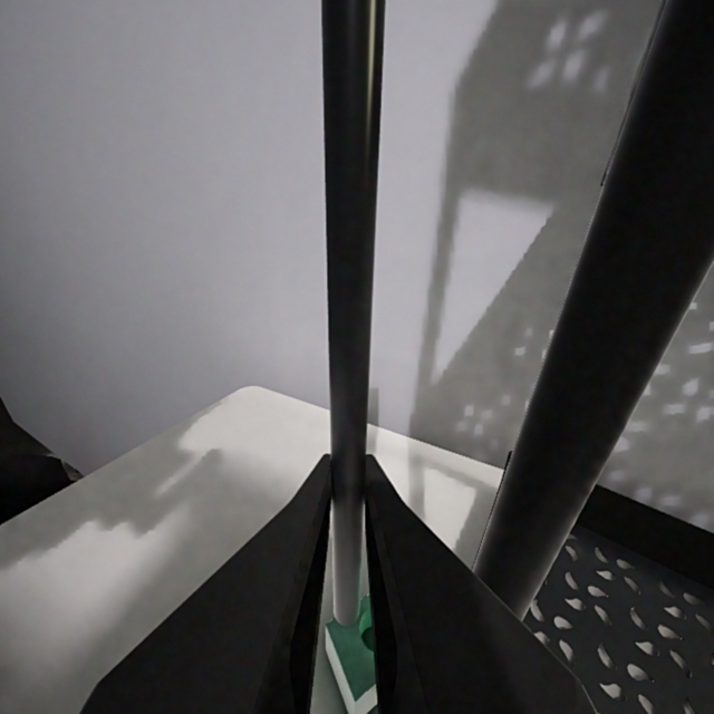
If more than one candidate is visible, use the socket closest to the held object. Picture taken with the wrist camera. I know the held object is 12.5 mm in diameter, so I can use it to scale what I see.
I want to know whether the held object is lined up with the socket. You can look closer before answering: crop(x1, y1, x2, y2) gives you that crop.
crop(260, 524, 450, 714)
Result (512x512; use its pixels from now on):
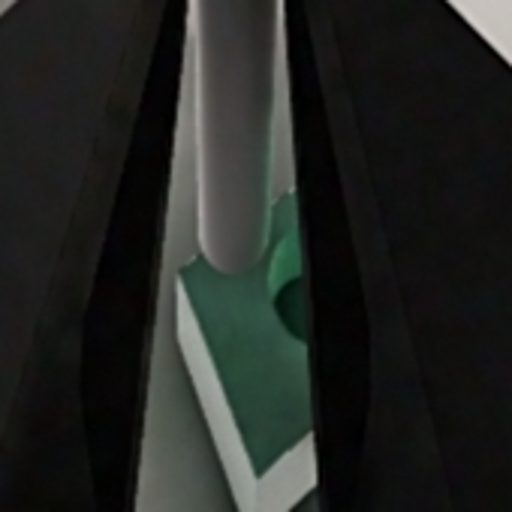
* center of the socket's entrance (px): (316, 281)
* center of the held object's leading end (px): (234, 231)
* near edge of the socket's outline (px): (314, 347)
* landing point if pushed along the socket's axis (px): (232, 286)
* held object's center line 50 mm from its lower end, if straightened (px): (239, 57)

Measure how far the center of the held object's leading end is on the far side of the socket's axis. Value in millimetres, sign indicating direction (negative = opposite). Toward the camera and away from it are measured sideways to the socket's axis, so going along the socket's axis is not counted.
-3

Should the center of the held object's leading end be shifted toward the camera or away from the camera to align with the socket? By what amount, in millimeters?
away, 3 mm

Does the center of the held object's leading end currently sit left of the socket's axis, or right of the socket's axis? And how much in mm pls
left, 16 mm

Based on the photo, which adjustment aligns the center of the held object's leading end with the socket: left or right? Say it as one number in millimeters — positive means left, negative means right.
-16

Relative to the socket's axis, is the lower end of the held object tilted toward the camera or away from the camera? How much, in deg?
toward, 1°

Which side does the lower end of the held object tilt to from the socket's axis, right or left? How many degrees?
right, 1°
